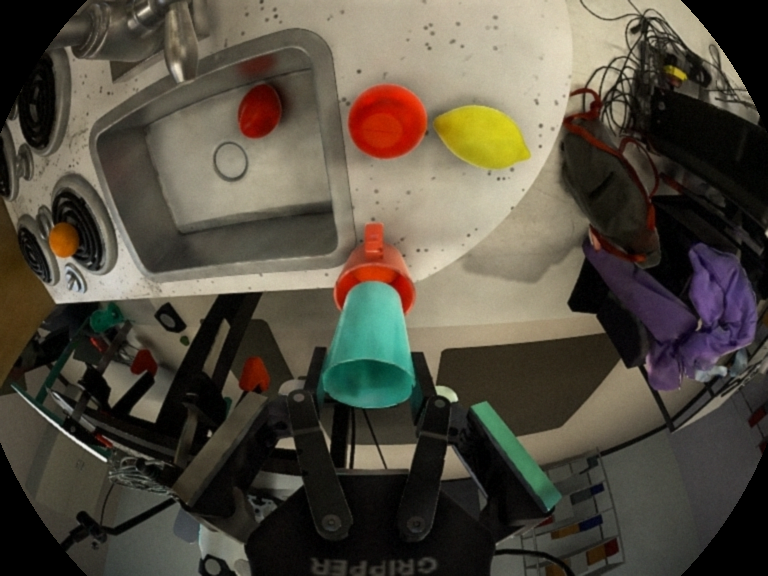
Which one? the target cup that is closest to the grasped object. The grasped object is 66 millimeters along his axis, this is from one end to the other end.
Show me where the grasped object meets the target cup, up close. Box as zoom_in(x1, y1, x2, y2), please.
zoom_in(270, 240, 500, 470)
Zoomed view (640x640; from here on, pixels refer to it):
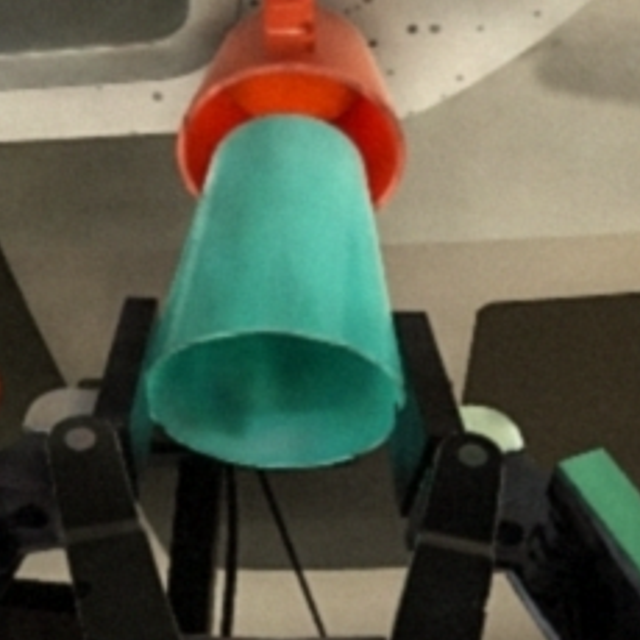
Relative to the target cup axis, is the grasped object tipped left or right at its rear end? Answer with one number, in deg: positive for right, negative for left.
-0.4
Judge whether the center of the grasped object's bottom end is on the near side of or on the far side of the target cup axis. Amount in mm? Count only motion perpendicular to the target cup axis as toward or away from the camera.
5.0 mm to the near side
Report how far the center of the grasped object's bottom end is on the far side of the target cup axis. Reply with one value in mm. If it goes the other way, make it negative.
-5.0
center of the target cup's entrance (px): (290, 160)
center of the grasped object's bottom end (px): (287, 172)
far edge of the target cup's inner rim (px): (287, 234)
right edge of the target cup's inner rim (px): (396, 165)
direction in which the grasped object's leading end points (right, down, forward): [0.01, -0.63, 0.78]
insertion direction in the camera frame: [0.01, -0.63, 0.78]
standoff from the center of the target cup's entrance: 10.2 mm
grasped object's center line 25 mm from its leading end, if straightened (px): (284, 249)
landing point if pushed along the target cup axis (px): (289, 145)
